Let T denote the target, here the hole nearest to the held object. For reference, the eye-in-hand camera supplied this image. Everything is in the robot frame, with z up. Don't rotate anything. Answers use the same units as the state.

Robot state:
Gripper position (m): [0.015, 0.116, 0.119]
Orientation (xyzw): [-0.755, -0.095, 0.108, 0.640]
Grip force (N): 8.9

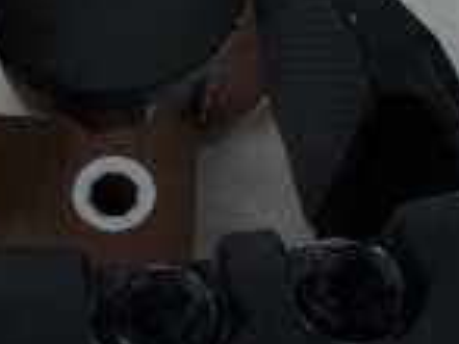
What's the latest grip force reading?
8.9 N

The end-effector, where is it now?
[0.015, 0.116, 0.119]
